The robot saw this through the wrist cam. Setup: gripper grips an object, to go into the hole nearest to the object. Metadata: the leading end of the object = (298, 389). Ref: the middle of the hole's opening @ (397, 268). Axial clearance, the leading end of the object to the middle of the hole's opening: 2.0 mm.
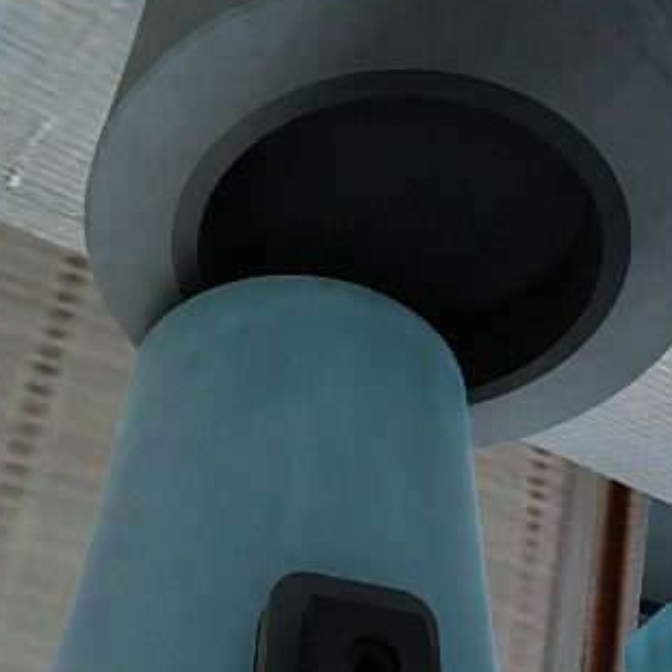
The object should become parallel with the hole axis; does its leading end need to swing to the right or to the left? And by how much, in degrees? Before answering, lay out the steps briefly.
Leading end at (298, 389)
30 mm back along its center line: (289, 510)
If it were straight, that would be at (287, 512)
The difference has a component of 2.1 px to the right
At about 5.37 px/mm, that's 2.1 / 5.37 = 0.4 mm
Its back end leans asin(0.4 / 30) = 1° that way, so its leading end points to the left
So: 1° right
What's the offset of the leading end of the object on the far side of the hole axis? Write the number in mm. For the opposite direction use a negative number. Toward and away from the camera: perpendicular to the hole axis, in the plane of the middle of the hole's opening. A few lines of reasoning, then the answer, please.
Leading end at (298, 389), hole at (397, 268)
Gap along the axis ≈ 2.0 mm
Pushed straight in, it lands at (298, 382)
Its miss has a component of 117.4 px further from the camera
Scale that way ≈ 3.55 px/mm
Offset = 117.4 / 3.55 = 33.1 mm
So: 33.1
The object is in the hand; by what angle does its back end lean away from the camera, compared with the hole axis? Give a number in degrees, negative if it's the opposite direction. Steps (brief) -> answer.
If it were straight, the object would be seen about 49° from end-on
It's seen about 48° from end-on
Its back end leans 49 - 48 = 1° nearer to the camera, so its leading end points further from the camera
So: -1
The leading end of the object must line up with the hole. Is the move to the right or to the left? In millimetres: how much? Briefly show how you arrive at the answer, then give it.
Leading end at (298, 389), hole at (397, 268)
Gap along the axis ≈ 2.0 mm
Pushed straight in, it lands at (298, 382)
Its miss has a component of 93.2 px to the left
Scale that way ≈ 5.09 px/mm
Offset = 93.2 / 5.09 = 18.3 mm
So: 18.3 mm right
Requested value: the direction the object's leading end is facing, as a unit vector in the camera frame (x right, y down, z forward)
[0.04, -0.70, 0.72]
